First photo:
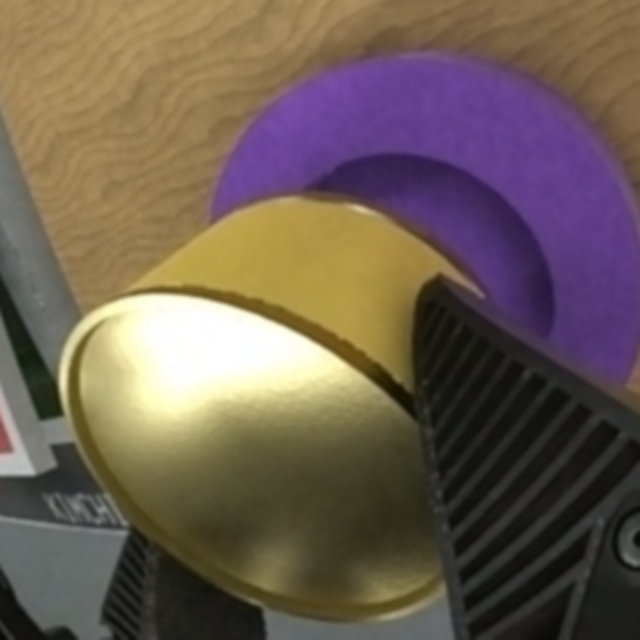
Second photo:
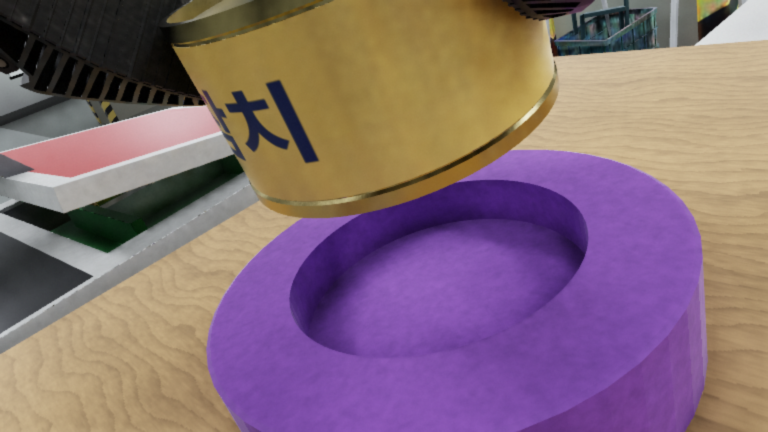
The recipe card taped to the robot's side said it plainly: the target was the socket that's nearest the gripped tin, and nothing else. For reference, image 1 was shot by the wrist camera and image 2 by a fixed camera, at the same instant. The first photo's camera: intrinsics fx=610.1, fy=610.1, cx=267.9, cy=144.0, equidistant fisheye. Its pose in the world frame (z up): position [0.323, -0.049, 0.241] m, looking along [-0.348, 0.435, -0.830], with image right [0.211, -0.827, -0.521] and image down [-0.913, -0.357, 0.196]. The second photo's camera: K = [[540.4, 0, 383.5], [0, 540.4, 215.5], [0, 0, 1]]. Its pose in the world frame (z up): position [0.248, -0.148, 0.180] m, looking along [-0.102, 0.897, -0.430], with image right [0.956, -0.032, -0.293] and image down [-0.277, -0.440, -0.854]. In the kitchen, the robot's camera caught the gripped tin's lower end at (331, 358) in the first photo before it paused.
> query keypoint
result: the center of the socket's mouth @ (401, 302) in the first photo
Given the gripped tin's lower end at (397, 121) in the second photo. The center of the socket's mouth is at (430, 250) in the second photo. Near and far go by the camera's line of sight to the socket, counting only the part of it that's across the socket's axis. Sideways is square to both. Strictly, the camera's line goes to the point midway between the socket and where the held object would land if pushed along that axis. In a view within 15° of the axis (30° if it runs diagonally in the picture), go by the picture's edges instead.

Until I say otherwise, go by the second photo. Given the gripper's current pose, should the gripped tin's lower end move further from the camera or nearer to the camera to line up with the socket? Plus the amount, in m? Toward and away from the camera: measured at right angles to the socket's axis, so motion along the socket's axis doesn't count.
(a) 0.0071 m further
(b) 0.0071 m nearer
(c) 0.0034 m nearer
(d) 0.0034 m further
c

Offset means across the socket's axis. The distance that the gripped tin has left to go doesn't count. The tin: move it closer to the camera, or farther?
Closer

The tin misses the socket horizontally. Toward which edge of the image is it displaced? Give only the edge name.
right

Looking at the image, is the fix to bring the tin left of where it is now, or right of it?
The fix is to bring it left.

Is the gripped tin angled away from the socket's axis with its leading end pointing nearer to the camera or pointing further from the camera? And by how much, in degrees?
Further, 5.6 degrees

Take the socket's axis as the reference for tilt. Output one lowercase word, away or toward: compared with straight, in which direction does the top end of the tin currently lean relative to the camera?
toward

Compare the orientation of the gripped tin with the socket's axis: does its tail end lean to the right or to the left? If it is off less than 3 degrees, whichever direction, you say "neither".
Left

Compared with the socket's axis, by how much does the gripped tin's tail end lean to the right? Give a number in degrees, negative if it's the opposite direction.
-3.7
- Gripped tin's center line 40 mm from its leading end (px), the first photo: (237, 493)
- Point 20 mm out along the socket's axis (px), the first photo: (371, 339)
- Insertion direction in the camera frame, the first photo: [0.52, -0.20, 0.83]
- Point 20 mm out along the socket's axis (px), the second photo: (409, 182)
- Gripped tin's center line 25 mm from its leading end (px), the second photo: (358, 19)
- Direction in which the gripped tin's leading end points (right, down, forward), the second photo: [0.35, 0.79, 0.51]
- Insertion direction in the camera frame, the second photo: [0.29, 0.85, 0.43]
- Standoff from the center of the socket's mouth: 0.0345 m
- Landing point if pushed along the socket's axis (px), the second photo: (434, 242)
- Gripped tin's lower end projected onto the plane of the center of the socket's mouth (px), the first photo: (391, 292)

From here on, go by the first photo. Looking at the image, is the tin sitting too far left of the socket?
Yes

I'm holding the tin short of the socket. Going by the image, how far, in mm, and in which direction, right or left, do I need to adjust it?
3.8 mm, right
